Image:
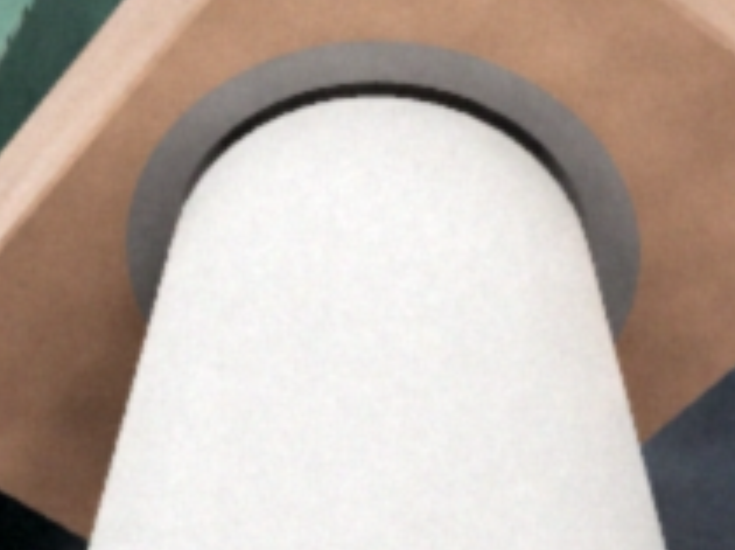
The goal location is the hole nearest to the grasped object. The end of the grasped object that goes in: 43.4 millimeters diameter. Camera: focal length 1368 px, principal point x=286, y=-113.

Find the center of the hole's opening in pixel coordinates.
x=379, y=263
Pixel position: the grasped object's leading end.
x=378, y=283
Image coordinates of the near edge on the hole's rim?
x=381, y=81
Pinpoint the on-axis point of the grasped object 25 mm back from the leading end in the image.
x=376, y=450
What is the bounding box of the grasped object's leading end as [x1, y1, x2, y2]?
[169, 92, 590, 457]
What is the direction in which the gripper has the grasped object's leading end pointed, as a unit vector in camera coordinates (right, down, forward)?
[0.07, -0.30, 0.95]
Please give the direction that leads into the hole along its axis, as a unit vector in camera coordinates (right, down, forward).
[0.07, -0.40, 0.91]
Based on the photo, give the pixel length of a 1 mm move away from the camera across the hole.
7.7
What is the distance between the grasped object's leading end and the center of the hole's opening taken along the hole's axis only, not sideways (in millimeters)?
2.5 mm
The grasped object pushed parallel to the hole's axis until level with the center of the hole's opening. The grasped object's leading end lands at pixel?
x=378, y=267
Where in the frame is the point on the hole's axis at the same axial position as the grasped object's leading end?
x=379, y=279
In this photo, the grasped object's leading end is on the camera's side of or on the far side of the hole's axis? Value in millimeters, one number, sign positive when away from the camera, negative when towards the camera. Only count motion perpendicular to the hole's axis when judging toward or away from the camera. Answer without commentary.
0.5
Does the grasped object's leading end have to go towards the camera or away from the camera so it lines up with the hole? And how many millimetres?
towards, 0.5 mm
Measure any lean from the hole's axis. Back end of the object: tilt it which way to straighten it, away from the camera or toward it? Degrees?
Away from the camera, 6°
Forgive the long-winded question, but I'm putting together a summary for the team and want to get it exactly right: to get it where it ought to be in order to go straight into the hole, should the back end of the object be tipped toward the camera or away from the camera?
Away
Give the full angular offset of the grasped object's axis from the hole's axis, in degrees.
6°
